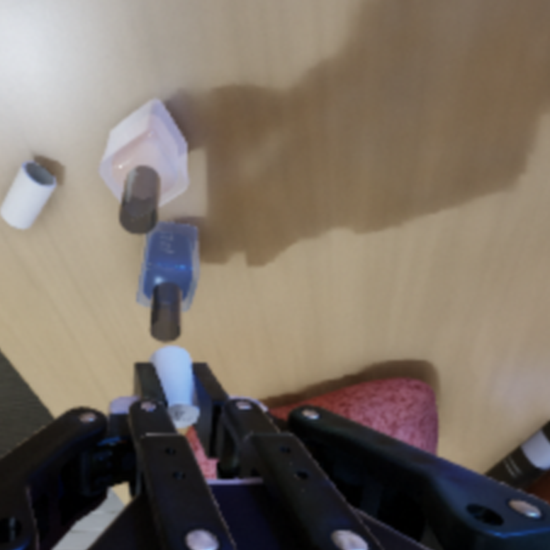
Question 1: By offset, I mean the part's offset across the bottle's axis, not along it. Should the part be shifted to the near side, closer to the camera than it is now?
Yes

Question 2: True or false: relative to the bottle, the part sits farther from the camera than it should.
True

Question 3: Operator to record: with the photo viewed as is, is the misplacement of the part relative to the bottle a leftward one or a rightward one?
Rightward

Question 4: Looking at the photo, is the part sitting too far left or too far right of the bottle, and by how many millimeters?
Too far right, 2 mm

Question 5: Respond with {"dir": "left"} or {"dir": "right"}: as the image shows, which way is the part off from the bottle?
{"dir": "right"}

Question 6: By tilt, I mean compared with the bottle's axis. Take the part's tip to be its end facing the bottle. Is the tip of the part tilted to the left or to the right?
The tip is tilted to the left.
